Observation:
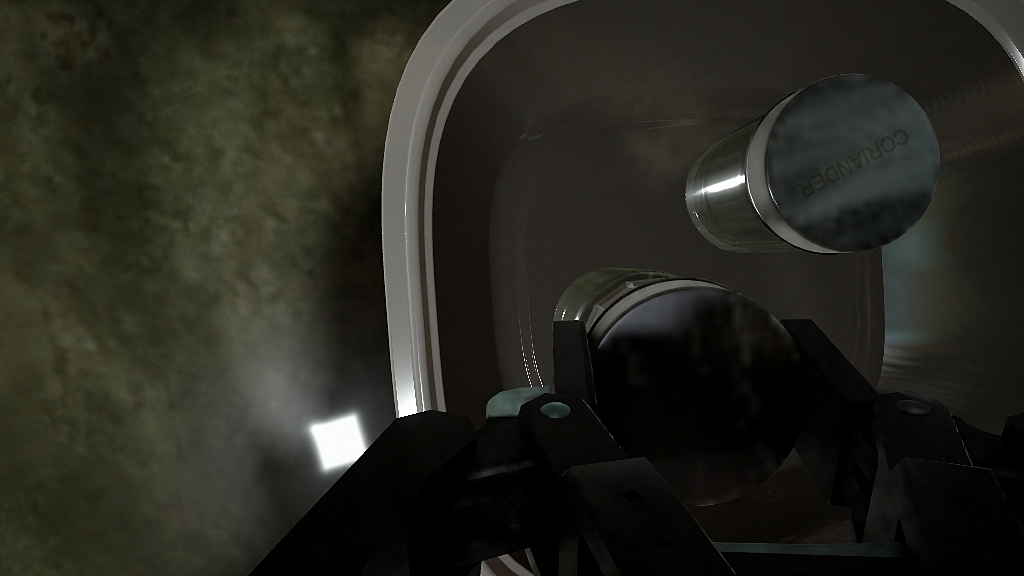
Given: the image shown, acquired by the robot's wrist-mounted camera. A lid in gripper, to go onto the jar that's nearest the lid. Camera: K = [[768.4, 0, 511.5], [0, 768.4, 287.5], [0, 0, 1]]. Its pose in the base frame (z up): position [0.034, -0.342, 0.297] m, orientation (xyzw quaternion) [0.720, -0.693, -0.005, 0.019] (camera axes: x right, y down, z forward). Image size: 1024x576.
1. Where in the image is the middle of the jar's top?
(659, 354)
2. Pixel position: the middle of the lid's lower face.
(680, 382)
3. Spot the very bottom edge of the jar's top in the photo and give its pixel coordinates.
(658, 429)
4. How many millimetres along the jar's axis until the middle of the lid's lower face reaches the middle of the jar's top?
Unclear from nearly end-on: roughly 12 to 32 mm. A look from the side would help.
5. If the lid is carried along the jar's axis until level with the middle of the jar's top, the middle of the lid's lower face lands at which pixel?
(652, 364)
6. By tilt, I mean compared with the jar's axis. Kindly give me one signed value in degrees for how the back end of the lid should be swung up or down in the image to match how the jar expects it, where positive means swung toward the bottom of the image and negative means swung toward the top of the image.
-3.6°
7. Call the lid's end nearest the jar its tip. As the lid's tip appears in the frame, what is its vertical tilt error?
Tip tilted up
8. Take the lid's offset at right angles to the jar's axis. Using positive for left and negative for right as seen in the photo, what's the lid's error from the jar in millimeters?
+1.6 mm
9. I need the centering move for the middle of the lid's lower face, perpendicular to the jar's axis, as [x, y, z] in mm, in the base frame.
[2.5, -1.5, 0.0]
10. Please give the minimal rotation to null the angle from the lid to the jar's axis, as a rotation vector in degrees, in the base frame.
[3, 4, 0]
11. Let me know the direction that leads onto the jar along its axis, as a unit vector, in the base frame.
[0.00, 0.00, -1.00]
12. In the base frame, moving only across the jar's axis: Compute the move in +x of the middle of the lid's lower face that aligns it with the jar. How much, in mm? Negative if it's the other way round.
2.5
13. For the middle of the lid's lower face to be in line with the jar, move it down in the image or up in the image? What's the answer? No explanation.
up
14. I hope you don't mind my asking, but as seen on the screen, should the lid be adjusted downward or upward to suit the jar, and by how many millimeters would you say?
Upward, 2.4 mm
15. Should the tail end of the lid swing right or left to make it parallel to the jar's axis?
right
